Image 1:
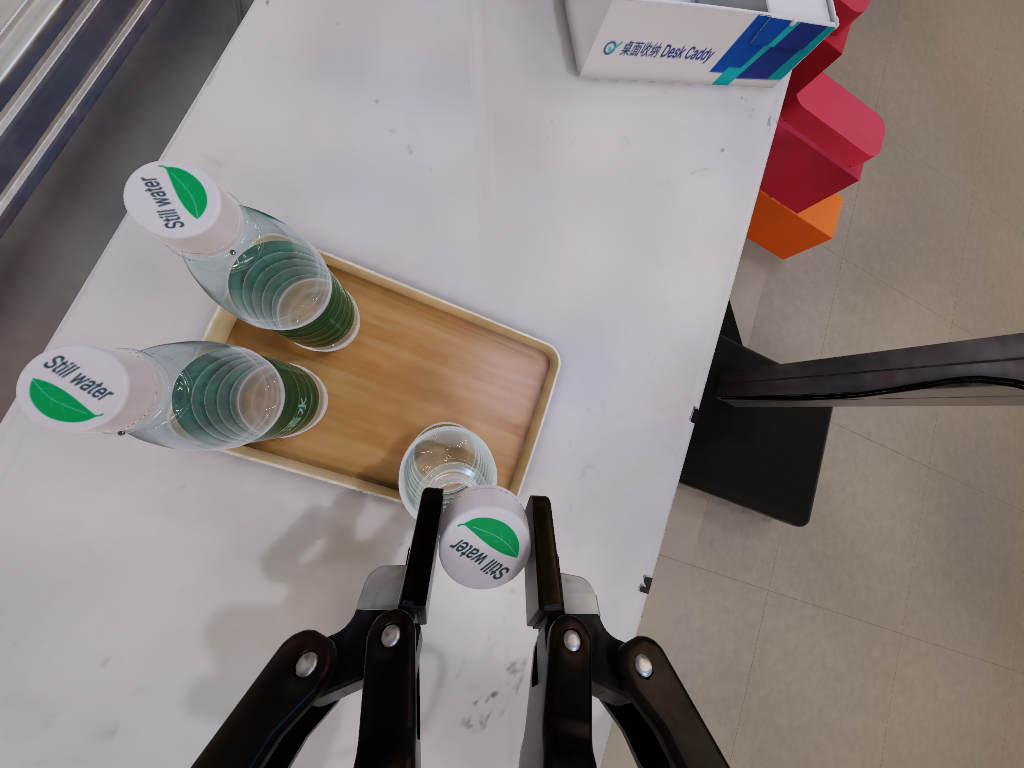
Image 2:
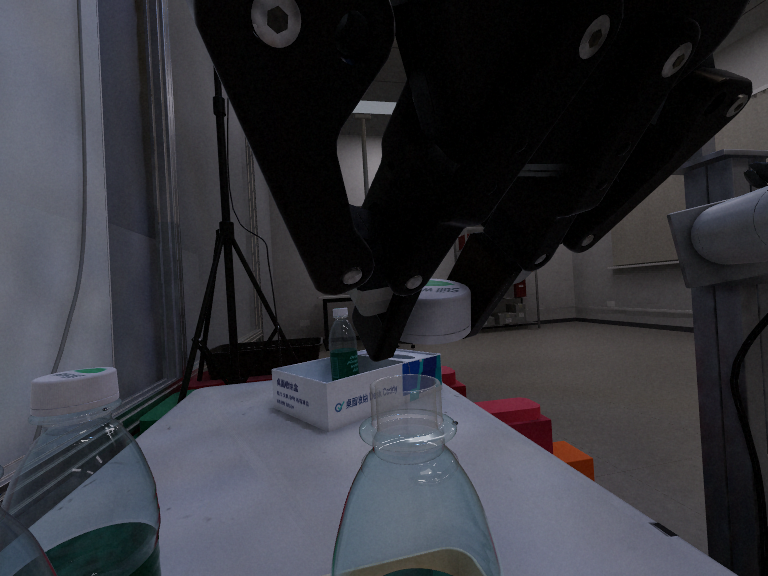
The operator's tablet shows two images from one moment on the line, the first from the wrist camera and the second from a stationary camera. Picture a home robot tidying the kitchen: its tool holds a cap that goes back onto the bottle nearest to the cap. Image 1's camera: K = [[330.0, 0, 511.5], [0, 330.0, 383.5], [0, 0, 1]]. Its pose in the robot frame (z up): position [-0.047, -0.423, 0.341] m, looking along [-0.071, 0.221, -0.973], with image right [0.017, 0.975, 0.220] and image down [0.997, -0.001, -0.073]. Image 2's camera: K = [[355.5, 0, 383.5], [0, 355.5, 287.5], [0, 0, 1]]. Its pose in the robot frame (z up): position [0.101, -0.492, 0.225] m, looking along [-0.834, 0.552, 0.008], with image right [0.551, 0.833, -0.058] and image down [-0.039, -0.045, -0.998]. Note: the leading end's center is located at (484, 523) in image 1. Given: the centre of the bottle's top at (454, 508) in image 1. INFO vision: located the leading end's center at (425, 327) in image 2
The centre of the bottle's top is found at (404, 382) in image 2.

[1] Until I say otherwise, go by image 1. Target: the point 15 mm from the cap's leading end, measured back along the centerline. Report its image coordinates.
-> (485, 549)
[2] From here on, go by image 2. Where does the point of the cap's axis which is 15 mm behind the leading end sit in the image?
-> (426, 288)
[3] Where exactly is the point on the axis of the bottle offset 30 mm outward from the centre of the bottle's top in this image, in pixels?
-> (399, 299)
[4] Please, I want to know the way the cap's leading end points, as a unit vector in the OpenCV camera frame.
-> [0.02, 0.97, 0.25]
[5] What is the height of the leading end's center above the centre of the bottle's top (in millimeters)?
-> 18.8 mm
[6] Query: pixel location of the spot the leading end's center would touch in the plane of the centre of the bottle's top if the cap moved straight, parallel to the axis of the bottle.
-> (428, 377)
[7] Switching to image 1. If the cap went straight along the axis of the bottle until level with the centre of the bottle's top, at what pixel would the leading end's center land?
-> (478, 509)
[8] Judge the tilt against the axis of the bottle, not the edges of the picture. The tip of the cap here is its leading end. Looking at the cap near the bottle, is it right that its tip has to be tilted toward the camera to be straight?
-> No
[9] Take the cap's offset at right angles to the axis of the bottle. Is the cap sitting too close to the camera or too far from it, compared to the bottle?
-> Too far
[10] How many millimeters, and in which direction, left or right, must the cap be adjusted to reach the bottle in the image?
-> 9.7 mm, left
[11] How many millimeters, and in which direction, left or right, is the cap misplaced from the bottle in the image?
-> 9.7 mm, right
